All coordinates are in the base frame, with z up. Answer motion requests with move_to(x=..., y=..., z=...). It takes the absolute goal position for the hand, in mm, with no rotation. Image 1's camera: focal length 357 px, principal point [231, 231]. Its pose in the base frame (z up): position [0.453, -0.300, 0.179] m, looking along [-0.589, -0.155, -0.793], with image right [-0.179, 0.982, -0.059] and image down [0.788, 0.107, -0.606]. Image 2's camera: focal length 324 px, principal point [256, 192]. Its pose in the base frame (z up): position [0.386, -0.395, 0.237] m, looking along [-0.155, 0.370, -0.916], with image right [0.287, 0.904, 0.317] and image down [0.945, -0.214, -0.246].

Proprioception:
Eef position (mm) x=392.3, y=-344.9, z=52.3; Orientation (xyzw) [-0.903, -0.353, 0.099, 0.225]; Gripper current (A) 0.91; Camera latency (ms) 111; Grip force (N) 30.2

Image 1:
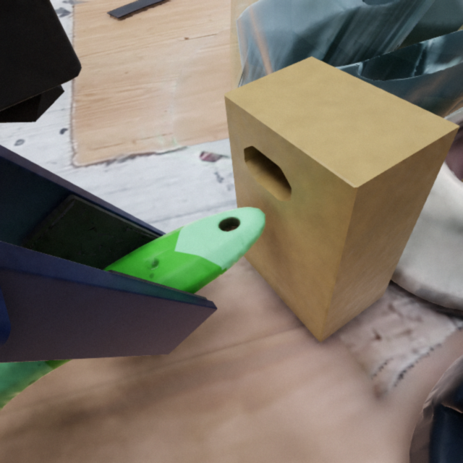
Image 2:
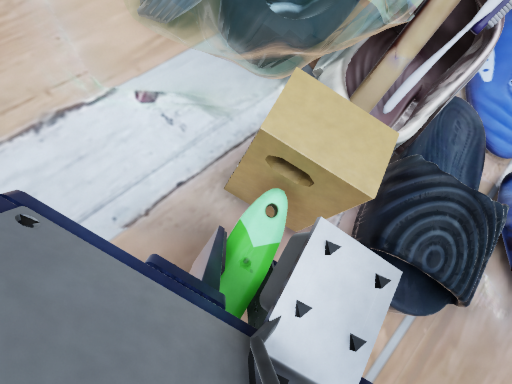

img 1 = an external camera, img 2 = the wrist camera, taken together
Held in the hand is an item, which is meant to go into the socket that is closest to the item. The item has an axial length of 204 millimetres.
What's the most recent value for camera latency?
111 ms
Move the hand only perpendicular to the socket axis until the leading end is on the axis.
move_to(x=389.2, y=-347.9, z=69.0)
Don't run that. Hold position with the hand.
move_to(x=392.3, y=-344.9, z=52.3)
